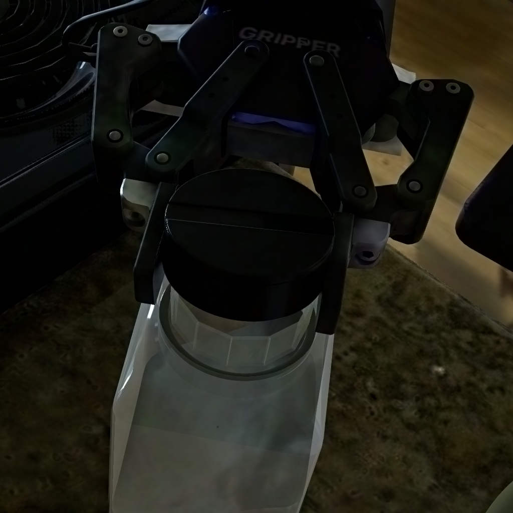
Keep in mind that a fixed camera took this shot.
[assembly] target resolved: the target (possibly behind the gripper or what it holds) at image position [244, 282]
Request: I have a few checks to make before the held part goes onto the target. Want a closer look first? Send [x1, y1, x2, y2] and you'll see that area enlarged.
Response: [120, 130, 390, 400]
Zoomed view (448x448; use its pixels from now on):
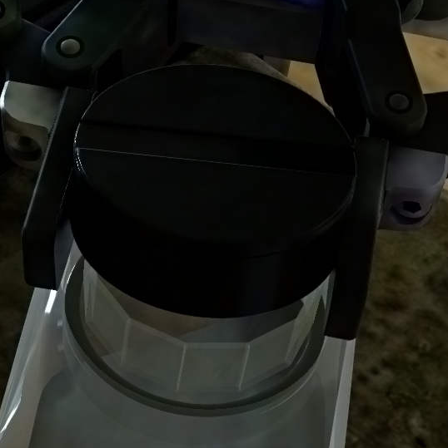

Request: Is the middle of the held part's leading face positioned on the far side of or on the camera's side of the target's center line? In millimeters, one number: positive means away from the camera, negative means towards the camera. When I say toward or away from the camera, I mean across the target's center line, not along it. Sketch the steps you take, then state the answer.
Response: Bottom at (206, 221), target at (206, 253)
Gap along the axis ≈ 5.4 mm
Pushed straight on, it lands at (203, 238)
Its miss has a component of 14.6 px away from the camera
Scale that way ≈ 3.72 px/mm
Offset = 14.6 / 3.72 = 3.9 mm
Answer: 3.9

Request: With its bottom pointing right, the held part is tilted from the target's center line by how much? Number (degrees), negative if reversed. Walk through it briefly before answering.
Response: Bottom at (206, 221)
10 mm back along its center line: (212, 183)
If it were straight, that would be at (213, 187)
The difference has a component of 1.6 px left
At about 5.08 px/mm, that's 1.6 / 5.08 = 0.3 mm
Its top leans asin(0.3 / 10) = 2° that way, so its bottom points right
Answer: 2

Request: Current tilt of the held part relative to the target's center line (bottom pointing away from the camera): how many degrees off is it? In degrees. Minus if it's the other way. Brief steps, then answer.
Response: If it were straight, the held part would be seen about 42° from end-on
It's seen about 48° from end-on
Its top leans 48 - 42 = 6° away from the camera, so its bottom points towards the camera
Answer: -6

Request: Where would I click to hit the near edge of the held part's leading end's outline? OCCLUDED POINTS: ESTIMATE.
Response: (188, 317)

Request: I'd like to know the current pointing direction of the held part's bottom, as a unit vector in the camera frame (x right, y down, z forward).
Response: [-0.11, 0.74, 0.66]

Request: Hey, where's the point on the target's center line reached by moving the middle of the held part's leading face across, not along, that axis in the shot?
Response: (209, 236)
